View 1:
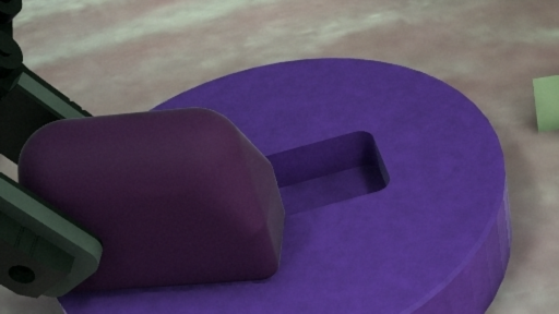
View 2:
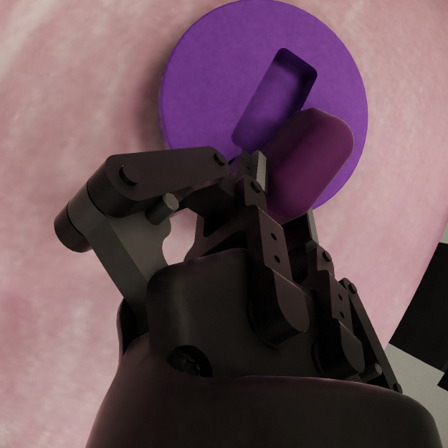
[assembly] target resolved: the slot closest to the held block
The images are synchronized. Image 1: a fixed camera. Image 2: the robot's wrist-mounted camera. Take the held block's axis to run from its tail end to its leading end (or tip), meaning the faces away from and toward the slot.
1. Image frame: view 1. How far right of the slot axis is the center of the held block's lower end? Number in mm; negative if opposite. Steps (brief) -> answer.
Leading end at (164,249), slot at (268,186)
Gap along the axis ≈ 2.1 mm
Pushed straight in, it lands at (167,255)
Its miss has a component of 118.3 px left
Scale that way ≈ 3.68 px/mm
Offset = 118.3 / 3.68 = 32.1 mm
Final answer: -32.1
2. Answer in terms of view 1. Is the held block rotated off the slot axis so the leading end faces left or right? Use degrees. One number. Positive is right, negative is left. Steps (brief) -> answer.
Leading end at (164,249)
30 mm back along its center line: (132,165)
If it were straight, that would be at (130,162)
The difference has a component of 1.4 px right
At about 4.08 px/mm, that's 1.4 / 4.08 = 0.3 mm
Its tail end leans asin(0.3 / 30) = 1° that way, so its leading end points left
Final answer: -1
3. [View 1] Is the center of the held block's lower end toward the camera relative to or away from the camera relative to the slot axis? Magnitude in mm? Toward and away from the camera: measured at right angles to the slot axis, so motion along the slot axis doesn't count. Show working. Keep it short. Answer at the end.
View 1: leading end at (164,249), slot at (268,186)
View 2: leading end at (279,165), slot at (277,103)
Let g be the gap along the axis, d the offset away from view 1's camera, and s the offset to the right in view 1
s ≈ -32.1 mm
In view 1 it looks -8.1 mm out along the axis: 0.79 g + 0.61 d + 0.04 s = -8.1
In view 2 it looks -12.5 mm out along the axis: 0.44 g - 0.6 d + 0.67 s = -12.5
Solving: g = 1.9 mm, d = -13.6 mm
Final answer: 13.6 mm toward
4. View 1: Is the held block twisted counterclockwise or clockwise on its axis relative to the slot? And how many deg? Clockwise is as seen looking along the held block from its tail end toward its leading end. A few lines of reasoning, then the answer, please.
Across its leading end, its midline runs from (51,257) to (282,240)
Matched to the slot, that would run from (47,279) to (281,219)
So it's rolled about 14° clockwise
Final answer: 14° clockwise
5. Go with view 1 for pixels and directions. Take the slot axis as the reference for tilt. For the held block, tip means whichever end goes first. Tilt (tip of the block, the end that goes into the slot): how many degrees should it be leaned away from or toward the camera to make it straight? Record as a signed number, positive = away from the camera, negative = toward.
-3°
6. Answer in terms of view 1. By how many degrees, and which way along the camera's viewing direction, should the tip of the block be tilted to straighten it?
3° toward the camera
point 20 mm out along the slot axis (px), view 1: (251,130)
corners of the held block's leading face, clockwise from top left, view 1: (64,221), (287,203), (278,280), (38,296)
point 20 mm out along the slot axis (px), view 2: (292,96)
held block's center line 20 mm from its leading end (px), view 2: (297,165)
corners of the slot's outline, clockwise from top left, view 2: (281,44), (319,72), (272,166), (228,140)
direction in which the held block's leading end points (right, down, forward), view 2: [-0.41, 0.05, 0.91]
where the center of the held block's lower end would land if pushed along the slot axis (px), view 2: (277,165)
